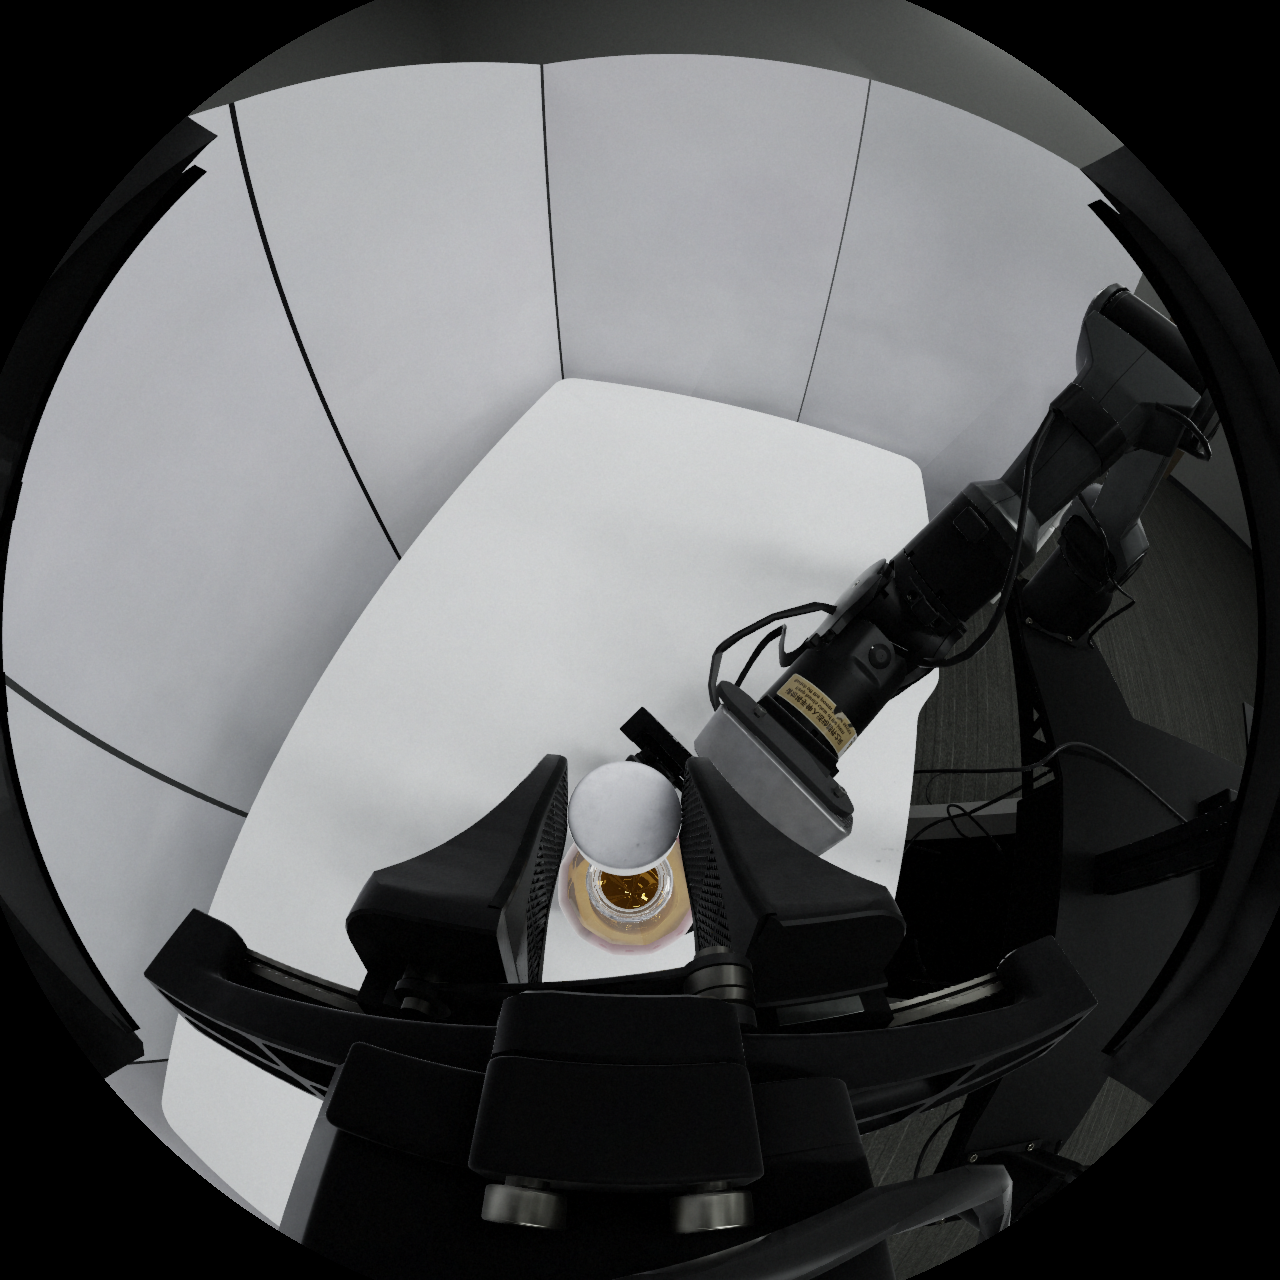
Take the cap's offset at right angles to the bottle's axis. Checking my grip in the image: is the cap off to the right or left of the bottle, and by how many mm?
Left, 0.8 mm
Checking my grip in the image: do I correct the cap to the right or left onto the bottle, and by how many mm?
Right, 0.8 mm
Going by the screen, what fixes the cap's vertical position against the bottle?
Bring it lower
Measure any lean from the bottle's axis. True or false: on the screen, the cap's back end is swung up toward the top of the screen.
True
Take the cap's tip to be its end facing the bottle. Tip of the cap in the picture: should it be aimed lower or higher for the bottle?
higher
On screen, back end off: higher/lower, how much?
Higher, 5°
